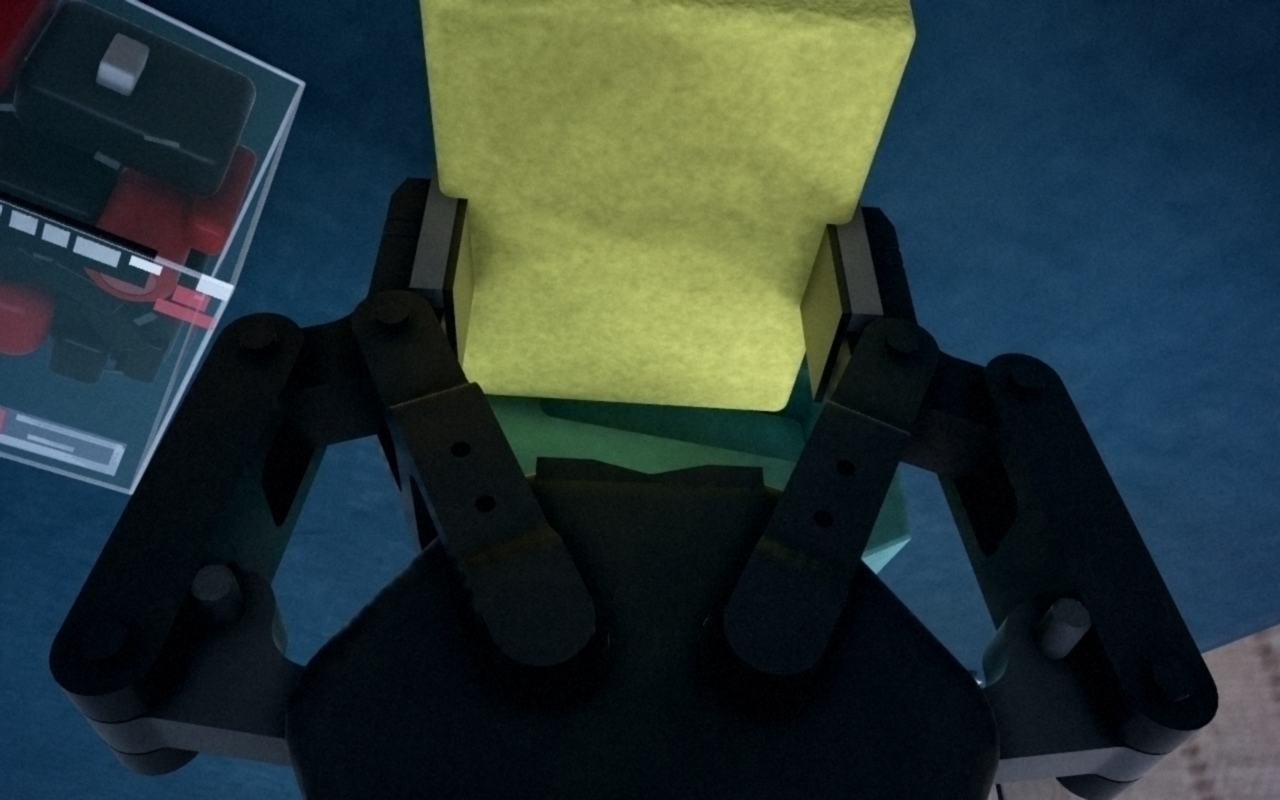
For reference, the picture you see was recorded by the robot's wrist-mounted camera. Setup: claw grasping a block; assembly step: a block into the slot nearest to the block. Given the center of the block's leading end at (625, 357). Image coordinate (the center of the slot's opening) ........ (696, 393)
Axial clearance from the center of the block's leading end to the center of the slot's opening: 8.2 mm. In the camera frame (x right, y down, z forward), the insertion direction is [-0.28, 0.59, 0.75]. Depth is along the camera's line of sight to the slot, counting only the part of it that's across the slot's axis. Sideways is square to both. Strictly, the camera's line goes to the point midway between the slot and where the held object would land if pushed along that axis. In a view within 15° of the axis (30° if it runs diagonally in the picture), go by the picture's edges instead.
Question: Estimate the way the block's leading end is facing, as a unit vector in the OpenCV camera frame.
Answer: [-0.08, 0.56, 0.82]
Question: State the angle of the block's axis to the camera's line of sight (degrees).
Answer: 37°
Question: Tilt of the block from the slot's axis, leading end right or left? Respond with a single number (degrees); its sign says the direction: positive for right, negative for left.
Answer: 10
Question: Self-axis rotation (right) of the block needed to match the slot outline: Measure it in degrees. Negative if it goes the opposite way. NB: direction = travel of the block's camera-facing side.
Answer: 0
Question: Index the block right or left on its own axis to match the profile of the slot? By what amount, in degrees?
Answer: 0°
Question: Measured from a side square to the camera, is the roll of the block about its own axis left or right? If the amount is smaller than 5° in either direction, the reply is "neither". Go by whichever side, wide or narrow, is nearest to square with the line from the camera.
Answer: neither
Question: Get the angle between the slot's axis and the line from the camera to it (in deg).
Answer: 43°
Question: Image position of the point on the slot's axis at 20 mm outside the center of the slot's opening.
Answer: (726, 338)
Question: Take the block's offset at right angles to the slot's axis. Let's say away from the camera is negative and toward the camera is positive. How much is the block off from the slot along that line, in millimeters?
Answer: +7.2 mm
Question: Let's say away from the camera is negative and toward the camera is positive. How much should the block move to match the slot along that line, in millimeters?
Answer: -7.2 mm
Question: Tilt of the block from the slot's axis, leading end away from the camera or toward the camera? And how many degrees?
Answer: Away, 8°
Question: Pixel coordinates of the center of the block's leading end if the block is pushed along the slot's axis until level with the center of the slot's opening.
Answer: (615, 380)
